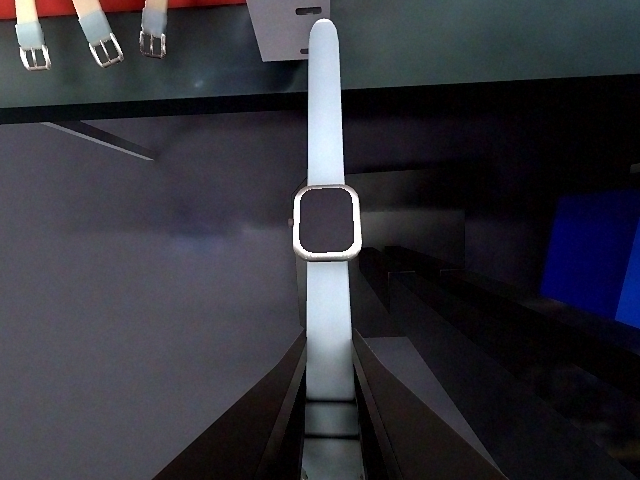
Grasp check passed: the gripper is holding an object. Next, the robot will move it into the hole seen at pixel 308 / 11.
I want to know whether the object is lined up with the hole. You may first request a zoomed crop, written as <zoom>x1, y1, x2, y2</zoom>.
<zoom>280, 0, 380, 100</zoom>
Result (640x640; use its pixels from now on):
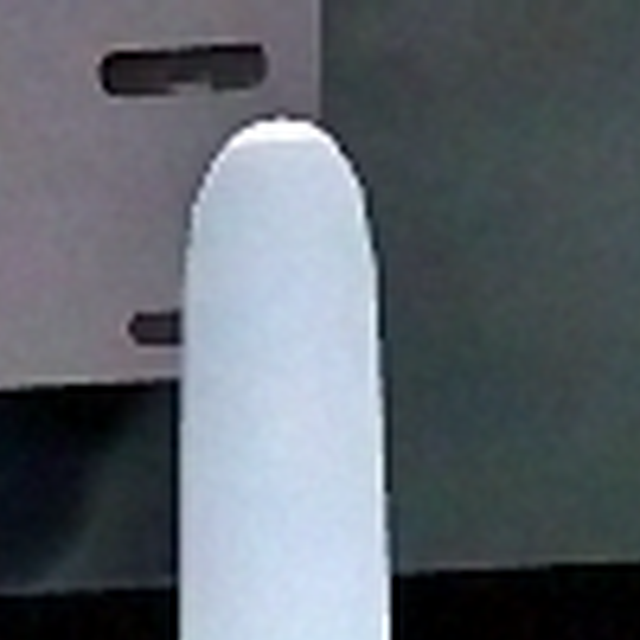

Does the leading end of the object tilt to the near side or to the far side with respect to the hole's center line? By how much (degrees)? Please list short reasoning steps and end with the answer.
If it were straight, the object would be seen about 24° from end-on
It's seen about 28° from end-on
Its tail end leans 28 - 24 = 4° to the far side, so its leading end points to the near side
=> 4° to the near side

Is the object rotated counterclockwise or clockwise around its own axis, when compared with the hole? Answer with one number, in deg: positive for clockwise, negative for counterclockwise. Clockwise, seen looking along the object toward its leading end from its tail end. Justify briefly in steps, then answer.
Across its leading end, its midline runs from [238, 137] to [315, 129]
Matched to the hole, that would run from [238, 136] to [315, 131]
So it's rolled about 1° counterclockwise
=> -1

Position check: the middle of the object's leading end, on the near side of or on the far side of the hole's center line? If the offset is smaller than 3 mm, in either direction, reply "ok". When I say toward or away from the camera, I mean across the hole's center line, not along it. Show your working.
Leading end at [276, 133], hole at [183, 71]
Gap along the axis ≈ 13.0 mm
Pushed straight in, it lands at [275, 66]
Its miss has a component of 9.6 px to the near side
Scale that way ≈ 12.19 px/mm
Offset = 9.6 / 12.19 = 0.8 mm
=> ok

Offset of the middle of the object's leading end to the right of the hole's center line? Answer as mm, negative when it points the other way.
10.6
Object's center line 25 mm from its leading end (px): [279, 295]
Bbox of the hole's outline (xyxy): [99, 42, 268, 97]
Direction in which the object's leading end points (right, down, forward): [-0.01, -0.97, 0.25]
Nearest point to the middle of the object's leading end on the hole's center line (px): [182, 139]
